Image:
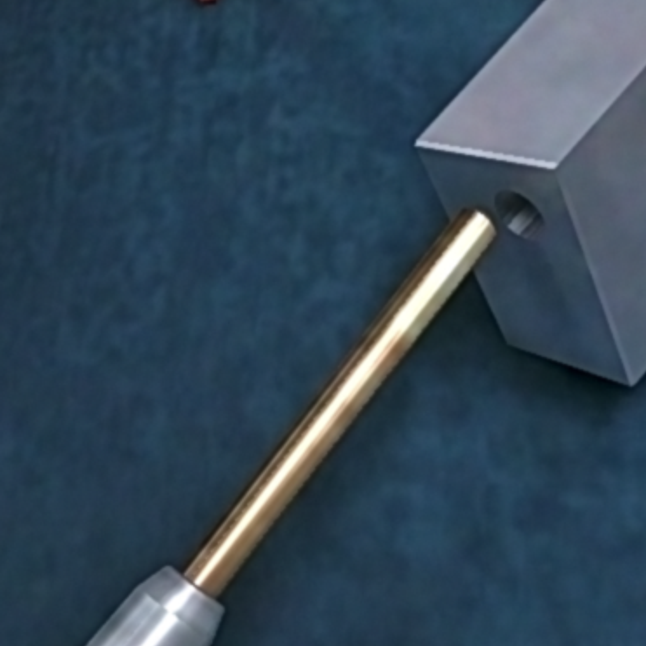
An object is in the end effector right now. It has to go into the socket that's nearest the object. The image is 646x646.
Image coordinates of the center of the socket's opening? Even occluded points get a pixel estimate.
[519, 215]
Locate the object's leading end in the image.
[483, 216]
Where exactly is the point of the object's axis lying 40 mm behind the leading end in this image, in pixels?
[225, 550]
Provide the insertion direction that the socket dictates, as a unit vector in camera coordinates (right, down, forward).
[0.66, -0.75, 0.11]
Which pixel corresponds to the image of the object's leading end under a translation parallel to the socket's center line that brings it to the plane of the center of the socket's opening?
[509, 187]
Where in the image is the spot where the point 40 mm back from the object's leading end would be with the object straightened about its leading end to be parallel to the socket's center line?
[202, 530]
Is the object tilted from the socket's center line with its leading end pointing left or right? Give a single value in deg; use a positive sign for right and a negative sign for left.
-4
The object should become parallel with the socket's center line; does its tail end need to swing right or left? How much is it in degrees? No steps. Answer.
left, 4°
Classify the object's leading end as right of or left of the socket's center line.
left
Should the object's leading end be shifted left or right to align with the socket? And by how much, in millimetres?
right, 2.5 mm
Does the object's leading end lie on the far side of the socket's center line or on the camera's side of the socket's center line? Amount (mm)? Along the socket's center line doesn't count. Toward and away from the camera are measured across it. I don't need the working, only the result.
camera's side, 2.4 mm
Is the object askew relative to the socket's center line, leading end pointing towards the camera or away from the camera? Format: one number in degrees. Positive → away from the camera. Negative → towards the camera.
-1
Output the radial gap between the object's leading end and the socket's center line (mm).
3.5 mm
